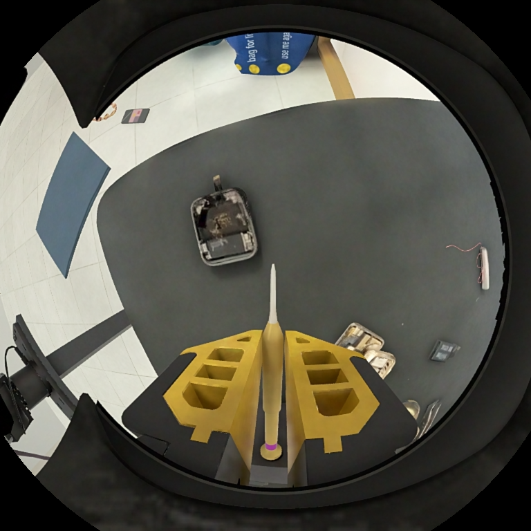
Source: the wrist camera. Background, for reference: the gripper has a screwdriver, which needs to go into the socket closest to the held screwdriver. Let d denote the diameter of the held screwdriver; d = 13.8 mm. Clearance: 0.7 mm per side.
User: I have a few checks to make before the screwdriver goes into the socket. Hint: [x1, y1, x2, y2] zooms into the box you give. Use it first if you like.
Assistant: [220, 390, 320, 490]
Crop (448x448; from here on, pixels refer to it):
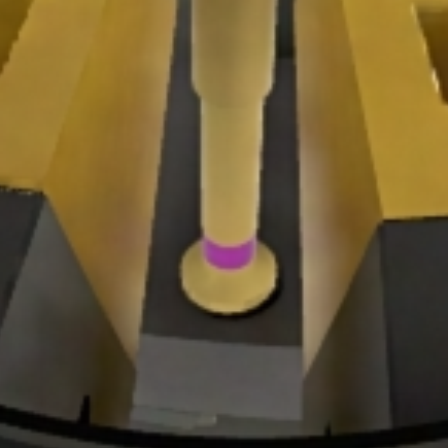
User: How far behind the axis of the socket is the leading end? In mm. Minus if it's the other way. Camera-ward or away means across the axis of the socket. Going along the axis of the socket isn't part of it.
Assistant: -3.7
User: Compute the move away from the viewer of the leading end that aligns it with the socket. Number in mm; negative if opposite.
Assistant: +3.7
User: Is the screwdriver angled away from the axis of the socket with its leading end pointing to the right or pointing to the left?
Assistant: Left
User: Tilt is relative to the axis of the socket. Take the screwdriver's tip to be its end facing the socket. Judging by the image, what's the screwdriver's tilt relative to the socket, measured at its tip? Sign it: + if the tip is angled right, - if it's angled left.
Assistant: -9°
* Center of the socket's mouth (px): [236, 281]
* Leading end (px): [228, 279]
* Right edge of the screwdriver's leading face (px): [273, 270]
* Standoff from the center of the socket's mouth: 7.4 mm
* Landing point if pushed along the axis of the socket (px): [235, 300]
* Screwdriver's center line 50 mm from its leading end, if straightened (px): [165, 83]
